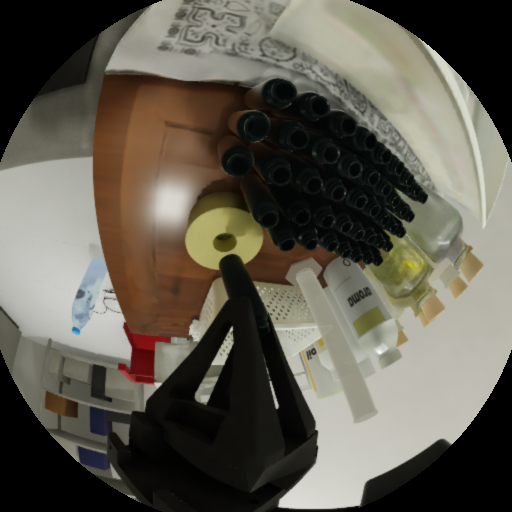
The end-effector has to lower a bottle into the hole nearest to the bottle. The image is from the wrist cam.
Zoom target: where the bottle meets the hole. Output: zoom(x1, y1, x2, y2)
zoom(160, 210, 270, 320)
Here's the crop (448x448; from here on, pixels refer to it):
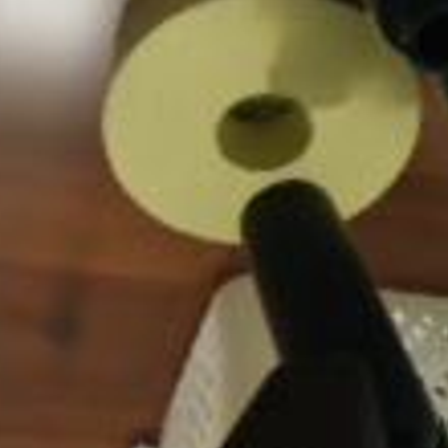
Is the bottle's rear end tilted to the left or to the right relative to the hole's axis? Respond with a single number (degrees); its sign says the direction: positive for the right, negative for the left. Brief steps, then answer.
Leading end at [287, 219]
30 mm back along its center line: [330, 328]
If it were straight, that would be at [309, 350]
The difference has a component of 23.9 px to the right
At about 6.27 px/mm, that's 23.9 / 6.27 = 3.8 mm
Its rear end leans asin(3.8 / 30) = 7° that way, so its leading end points to the left
=> 7
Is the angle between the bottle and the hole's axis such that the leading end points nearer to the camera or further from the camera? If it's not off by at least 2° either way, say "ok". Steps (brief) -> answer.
If it were straight, the bottle would be seen about 46° from end-on
It's seen about 38° from end-on
Its rear end leans 46 - 38 = 8° nearer to the camera, so its leading end points further from the camera
=> further
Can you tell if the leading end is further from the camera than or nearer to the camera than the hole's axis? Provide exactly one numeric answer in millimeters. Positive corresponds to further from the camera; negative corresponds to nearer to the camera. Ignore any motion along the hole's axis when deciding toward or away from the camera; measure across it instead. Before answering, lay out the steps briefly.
Leading end at [287, 219], hole at [264, 134]
Gap along the axis ≈ 26.7 mm
Pushed straight in, it lands at [273, 130]
Its miss has a component of 2.0 px nearer to the camera
Scale that way ≈ 3.66 px/mm
Offset = 2.0 / 3.66 = 0.5 mm
=> -0.5
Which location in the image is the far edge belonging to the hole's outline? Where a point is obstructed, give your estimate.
[270, 171]
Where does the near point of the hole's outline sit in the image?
[258, 94]
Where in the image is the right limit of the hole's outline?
[313, 127]
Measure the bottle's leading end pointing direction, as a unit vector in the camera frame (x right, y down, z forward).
[-0.33, -0.54, 0.77]
